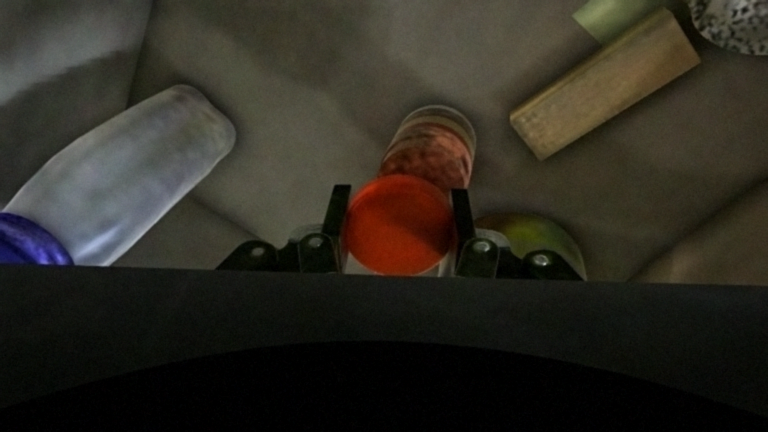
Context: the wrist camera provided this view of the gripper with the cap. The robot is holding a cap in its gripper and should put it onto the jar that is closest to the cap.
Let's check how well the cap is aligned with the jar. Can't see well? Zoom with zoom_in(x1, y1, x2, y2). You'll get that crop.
zoom_in(320, 80, 510, 270)
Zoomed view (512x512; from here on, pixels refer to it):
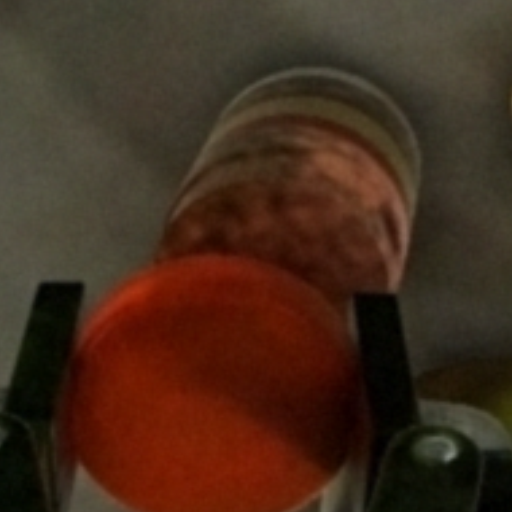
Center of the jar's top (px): (268,288)
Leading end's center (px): (214,381)
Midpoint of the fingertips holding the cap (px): (216,334)
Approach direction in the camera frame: [0.20, -0.55, 0.81]
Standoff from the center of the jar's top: 27 mm
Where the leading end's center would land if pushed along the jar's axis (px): (243,290)
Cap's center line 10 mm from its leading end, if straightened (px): (202,419)
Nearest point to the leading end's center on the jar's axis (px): (242,378)
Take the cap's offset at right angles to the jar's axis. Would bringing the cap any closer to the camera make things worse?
No
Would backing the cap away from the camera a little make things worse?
Yes
